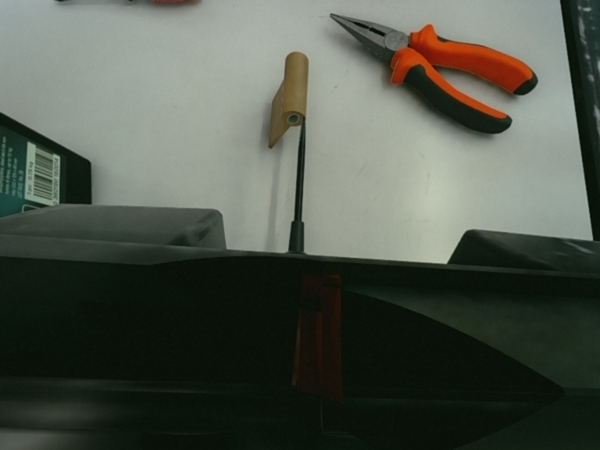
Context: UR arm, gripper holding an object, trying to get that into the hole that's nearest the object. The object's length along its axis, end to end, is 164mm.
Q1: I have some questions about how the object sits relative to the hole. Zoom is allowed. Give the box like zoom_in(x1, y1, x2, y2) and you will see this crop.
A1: zoom_in(240, 80, 340, 180)
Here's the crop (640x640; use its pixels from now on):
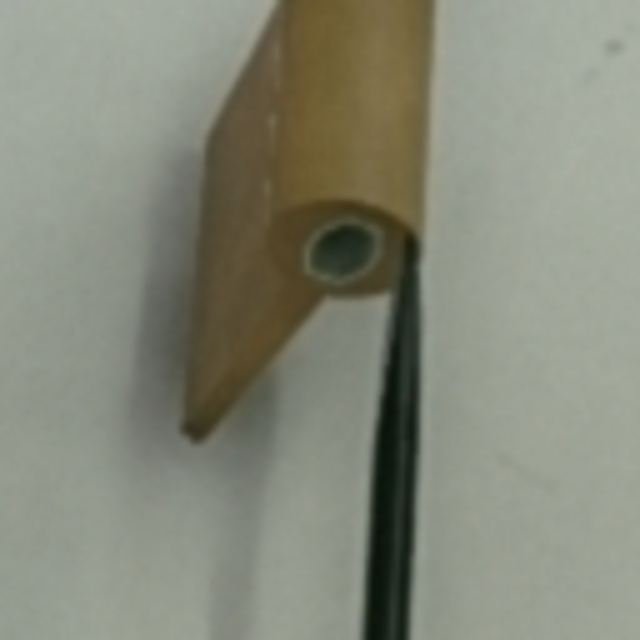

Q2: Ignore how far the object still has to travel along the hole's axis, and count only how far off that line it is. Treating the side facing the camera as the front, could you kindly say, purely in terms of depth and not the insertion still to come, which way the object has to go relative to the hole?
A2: Toward the back

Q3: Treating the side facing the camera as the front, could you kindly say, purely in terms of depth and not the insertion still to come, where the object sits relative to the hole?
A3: In front of it

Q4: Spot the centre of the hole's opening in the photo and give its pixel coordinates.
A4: (343, 251)

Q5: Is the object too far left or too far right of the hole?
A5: right

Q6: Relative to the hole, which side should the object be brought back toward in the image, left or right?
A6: Left

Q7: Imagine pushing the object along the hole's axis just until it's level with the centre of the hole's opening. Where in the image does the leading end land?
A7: (407, 231)

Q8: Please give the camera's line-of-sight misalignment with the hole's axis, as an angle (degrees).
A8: 55°

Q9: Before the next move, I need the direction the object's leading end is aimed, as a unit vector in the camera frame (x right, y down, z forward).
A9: [0.05, -0.98, 0.20]

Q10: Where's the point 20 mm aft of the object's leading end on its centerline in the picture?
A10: (396, 432)

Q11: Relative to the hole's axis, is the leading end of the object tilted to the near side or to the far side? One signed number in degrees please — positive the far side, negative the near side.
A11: 0

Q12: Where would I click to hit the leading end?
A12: (406, 246)

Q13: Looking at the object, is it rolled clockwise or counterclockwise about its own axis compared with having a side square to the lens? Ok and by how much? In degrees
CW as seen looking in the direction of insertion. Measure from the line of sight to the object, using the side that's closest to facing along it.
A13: Hard to tell from this view: probably between 22° clockwise and 6° counterclockwise. A closer look or another angle would help.
